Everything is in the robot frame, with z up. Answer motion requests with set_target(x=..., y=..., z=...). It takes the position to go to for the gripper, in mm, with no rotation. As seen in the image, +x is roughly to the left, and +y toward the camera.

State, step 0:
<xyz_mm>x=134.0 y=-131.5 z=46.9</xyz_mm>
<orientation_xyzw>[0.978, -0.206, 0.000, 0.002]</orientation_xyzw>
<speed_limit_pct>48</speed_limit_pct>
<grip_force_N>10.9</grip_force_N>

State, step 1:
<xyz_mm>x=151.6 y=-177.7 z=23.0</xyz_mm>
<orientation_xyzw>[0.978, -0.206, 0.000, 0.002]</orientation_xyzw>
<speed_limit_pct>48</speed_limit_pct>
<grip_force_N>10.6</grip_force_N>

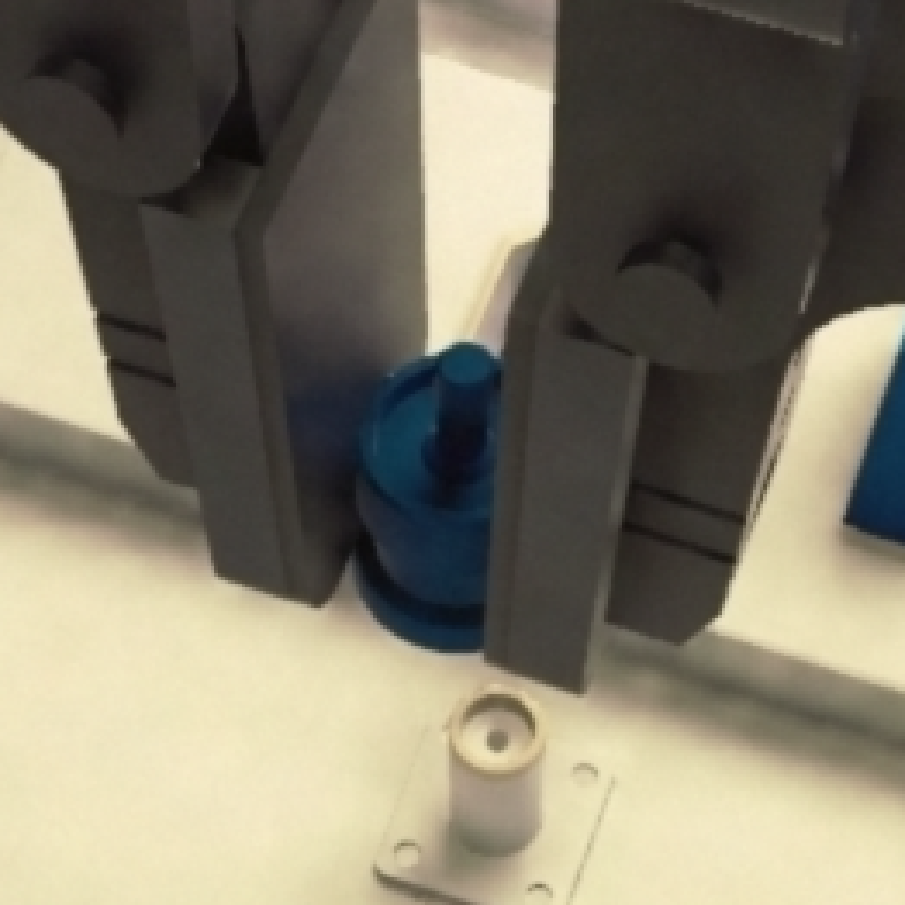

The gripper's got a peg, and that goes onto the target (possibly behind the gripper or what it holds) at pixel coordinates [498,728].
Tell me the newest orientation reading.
[0.978, -0.206, 0.000, 0.002]
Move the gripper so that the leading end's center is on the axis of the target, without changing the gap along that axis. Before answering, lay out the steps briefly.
Now at x=151.6 y=-177.7 z=23.0
Move by x=-4.0 y=-1.7 z=0.0
x: 151.6 - 4.0 = 147.6
y: -177.7 - 1.7 = -179.4
z: 23.0 + 0.0 = 23.0
Final answer: set_target(x=147.6, y=-179.4, z=23.0)
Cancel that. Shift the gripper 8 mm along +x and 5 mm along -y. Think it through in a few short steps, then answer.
Now at x=151.6 y=-177.7 z=23.0
Move by x=8.0 y=-5.0 z=0.0
x: 151.6 + 8.0 = 159.6
y: -177.7 - 5.0 = -182.7
z: 23.0 + 0.0 = 23.0
Final answer: set_target(x=159.6, y=-182.7, z=23.0)
